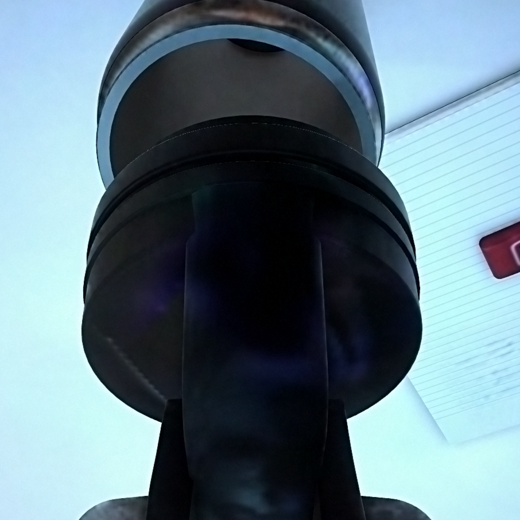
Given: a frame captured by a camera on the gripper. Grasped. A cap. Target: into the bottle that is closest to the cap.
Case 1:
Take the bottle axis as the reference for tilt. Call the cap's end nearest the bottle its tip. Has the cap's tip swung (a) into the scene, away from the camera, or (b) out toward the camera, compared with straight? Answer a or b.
b

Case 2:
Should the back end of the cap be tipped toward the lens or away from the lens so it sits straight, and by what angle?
Toward the lens, 10°

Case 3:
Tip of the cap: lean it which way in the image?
Right

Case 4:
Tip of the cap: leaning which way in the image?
Left

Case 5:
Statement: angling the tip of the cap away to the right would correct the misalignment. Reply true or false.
true

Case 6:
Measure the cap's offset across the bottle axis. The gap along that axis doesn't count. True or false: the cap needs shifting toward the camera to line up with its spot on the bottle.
True

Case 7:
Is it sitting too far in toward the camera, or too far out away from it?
Too far out away from it

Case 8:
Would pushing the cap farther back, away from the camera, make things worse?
Yes

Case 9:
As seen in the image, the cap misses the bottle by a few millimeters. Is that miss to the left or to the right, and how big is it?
To the right, 6.6 mm

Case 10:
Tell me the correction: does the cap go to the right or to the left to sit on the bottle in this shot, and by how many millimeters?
To the left, 6.6 millimeters
